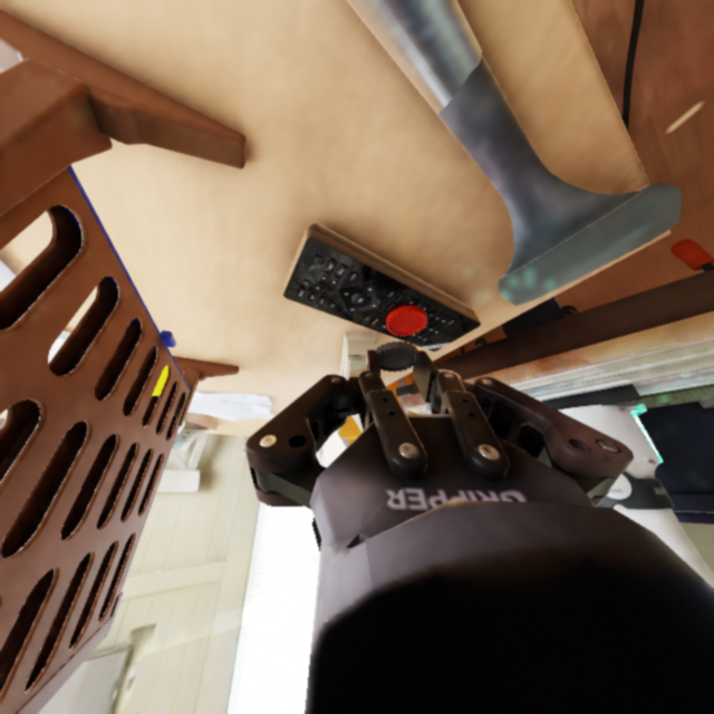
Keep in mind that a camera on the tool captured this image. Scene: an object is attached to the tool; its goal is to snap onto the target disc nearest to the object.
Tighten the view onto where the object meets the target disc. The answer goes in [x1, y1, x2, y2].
[300, 250, 440, 390]
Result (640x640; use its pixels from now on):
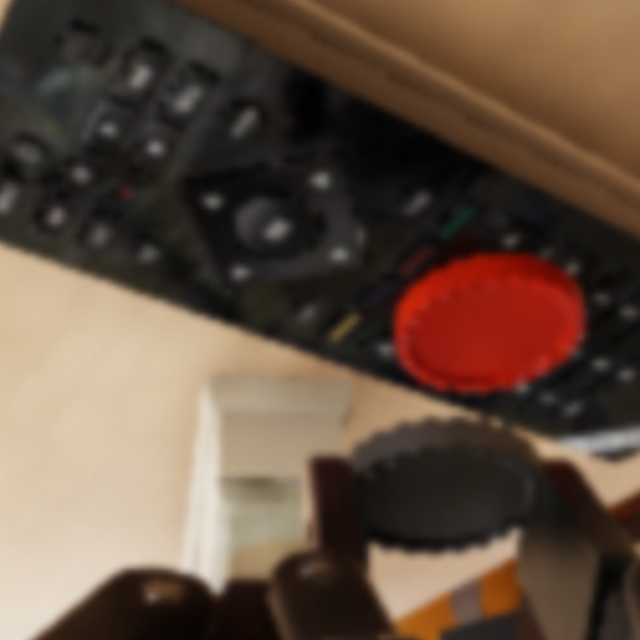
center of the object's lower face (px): [436, 474]
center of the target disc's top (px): [490, 340]
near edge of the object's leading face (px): [425, 414]
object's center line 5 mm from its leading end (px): [439, 499]
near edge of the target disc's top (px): [484, 281]
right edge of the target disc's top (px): [586, 325]
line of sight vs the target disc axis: 54°
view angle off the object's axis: 56°
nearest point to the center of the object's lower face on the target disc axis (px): [512, 478]
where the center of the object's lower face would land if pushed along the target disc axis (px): [420, 335]
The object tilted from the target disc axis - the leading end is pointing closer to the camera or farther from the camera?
farther
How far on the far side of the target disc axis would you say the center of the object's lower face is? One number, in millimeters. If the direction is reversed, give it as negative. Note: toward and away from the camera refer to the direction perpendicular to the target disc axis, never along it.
-5.0
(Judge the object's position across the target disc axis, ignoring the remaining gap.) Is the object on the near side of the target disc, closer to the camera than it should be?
Yes
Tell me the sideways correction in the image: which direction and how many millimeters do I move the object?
Right, 11.8 mm
